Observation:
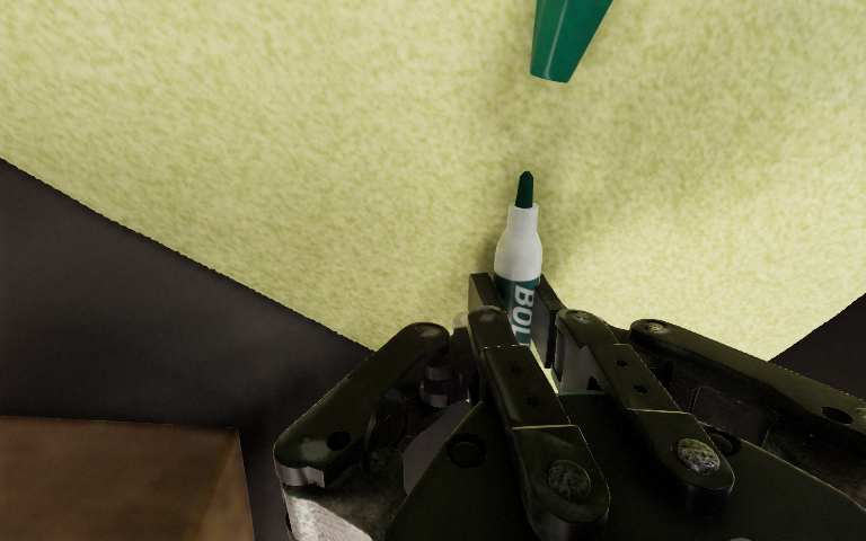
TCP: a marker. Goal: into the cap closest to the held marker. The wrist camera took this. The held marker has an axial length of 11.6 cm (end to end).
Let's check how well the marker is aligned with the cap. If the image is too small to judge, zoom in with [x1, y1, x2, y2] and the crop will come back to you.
[420, 10, 660, 250]
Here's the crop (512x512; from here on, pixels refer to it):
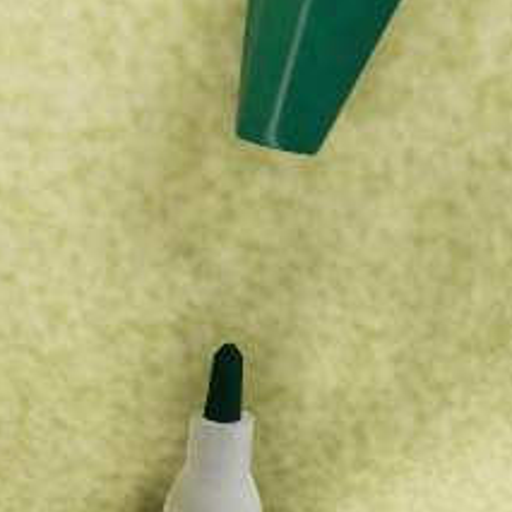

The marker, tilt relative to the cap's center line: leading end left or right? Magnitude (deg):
left, 11.4°

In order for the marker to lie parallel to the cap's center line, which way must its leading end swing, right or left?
right

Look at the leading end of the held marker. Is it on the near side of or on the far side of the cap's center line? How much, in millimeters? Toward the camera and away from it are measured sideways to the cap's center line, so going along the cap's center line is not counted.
Unclear from this view: probably between 6 mm to the near side and 10 mm to the far side. A closer look or another angle would help.
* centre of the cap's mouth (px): (275, 145)
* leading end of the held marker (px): (229, 343)
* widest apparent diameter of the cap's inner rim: 78 px
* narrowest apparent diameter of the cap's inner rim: 7 px
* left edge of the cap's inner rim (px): (237, 136)
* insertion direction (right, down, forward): [0.18, -0.83, -0.52]
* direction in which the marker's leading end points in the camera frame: [0.00, -0.88, -0.47]
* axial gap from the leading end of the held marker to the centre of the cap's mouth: 29 mm
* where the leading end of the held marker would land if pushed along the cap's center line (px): (290, 149)
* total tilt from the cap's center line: 11.4°
